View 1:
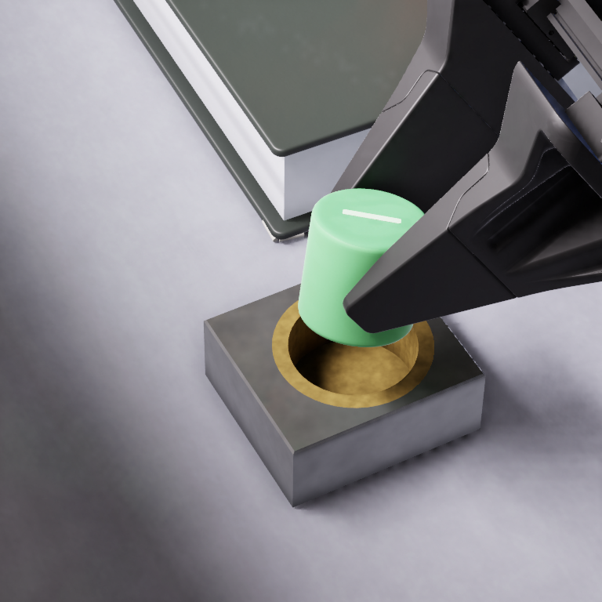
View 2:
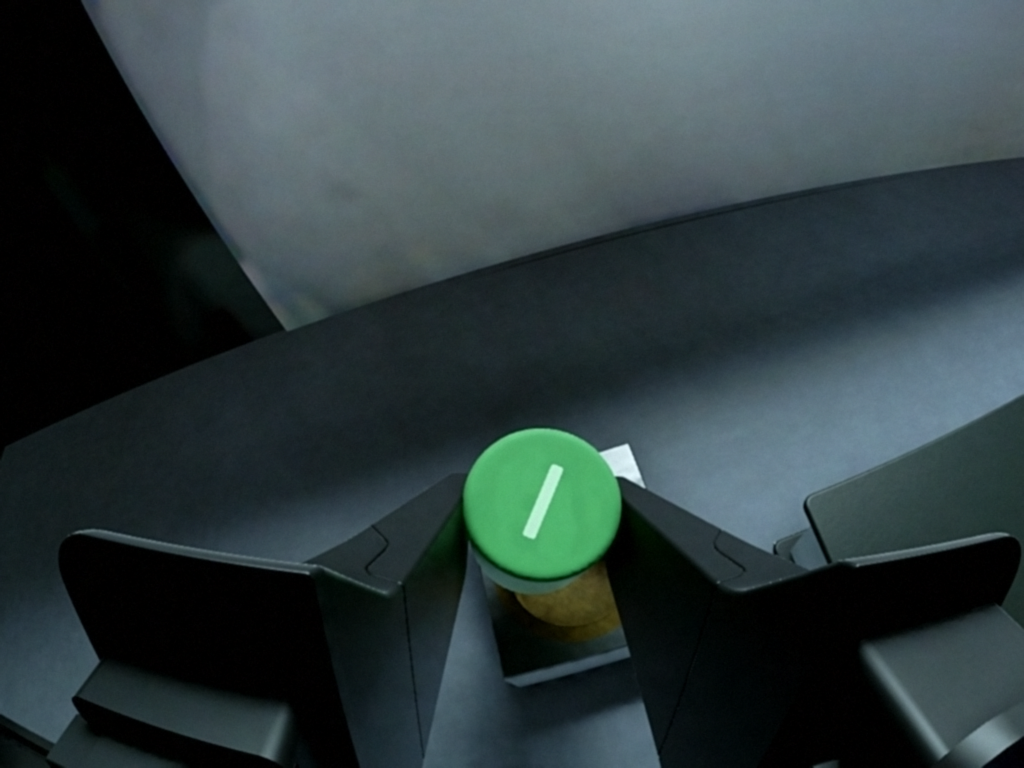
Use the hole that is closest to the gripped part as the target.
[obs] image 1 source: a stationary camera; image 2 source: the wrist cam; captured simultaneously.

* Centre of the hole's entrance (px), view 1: (353, 345)
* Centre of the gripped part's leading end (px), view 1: (355, 316)
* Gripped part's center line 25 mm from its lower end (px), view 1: (369, 228)
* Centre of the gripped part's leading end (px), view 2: (533, 532)
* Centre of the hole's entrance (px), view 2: (572, 563)
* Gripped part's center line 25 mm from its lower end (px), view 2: (541, 505)
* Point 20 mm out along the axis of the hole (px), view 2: (563, 536)
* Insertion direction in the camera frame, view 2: [0.20, 0.60, 0.78]
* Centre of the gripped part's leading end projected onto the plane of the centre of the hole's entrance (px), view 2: (544, 558)
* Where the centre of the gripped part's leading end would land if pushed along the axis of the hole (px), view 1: (353, 366)

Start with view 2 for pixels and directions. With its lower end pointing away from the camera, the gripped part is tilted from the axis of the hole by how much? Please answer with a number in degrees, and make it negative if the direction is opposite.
+14

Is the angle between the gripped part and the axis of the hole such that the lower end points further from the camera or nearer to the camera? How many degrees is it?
Further, 14 degrees

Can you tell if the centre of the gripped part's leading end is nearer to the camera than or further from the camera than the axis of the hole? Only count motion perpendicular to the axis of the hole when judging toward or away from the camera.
Further

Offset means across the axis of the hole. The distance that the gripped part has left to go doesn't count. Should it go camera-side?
Yes.

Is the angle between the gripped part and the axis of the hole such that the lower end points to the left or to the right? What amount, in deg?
Left, 9 degrees
